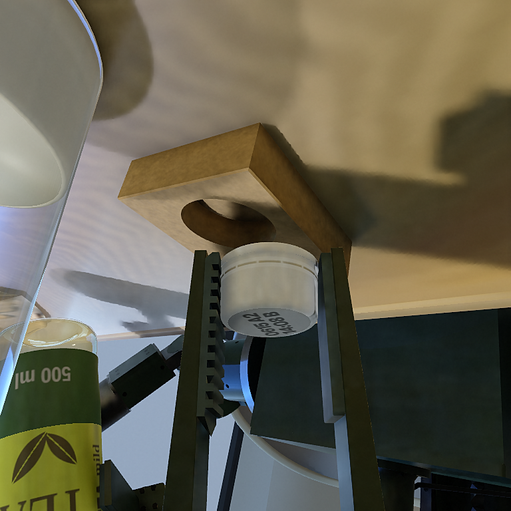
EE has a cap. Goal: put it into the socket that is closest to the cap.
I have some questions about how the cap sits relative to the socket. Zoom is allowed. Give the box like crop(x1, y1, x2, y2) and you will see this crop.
crop(110, 130, 410, 430)
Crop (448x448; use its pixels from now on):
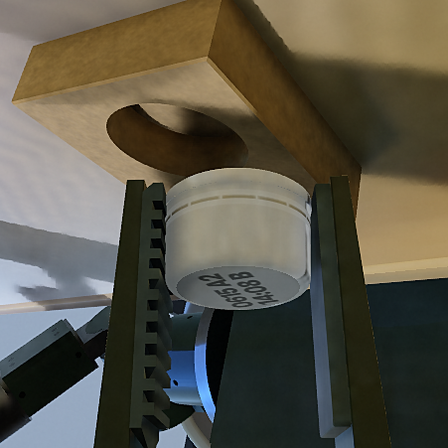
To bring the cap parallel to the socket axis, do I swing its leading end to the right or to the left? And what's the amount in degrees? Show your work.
Leading end at (237, 203)
10 mm back along its center line: (237, 245)
If it were straight, that would be at (228, 246)
The difference has a component of 8.3 px to the right
At about 4.77 px/mm, that's 8.3 / 4.77 = 1.7 mm
Its rear end leans asin(1.7 / 10) = 10° that way, so its leading end points to the left
So: right, 10°
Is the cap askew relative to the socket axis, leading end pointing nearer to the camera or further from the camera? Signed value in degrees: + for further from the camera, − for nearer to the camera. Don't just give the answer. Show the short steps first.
If it were straight, the cap would be seen about 67° from end-on
It's seen about 62° from end-on
Its rear end leans 67 - 62 = 5° nearer to the camera, so its leading end points further from the camera
So: +5
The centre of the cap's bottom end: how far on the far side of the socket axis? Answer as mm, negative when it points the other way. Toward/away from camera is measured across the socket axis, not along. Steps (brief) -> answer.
Leading end at (237, 203), socket at (177, 144)
Gap along the axis ≈ 11.9 mm
Pushed straight in, it lands at (246, 155)
Its miss has a component of 4.4 px nearer to the camera
Scale that way ≈ 2.05 px/mm
Offset = 4.4 / 2.05 = 2.1 mm
So: -2.1
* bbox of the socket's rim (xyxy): [106, 103, 248, 177]
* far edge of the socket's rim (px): (173, 174)
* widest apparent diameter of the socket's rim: 145 px
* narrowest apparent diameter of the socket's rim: 67 px
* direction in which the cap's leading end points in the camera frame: [0.01, -0.87, 0.49]
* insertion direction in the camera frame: [0.19, -0.89, 0.41]
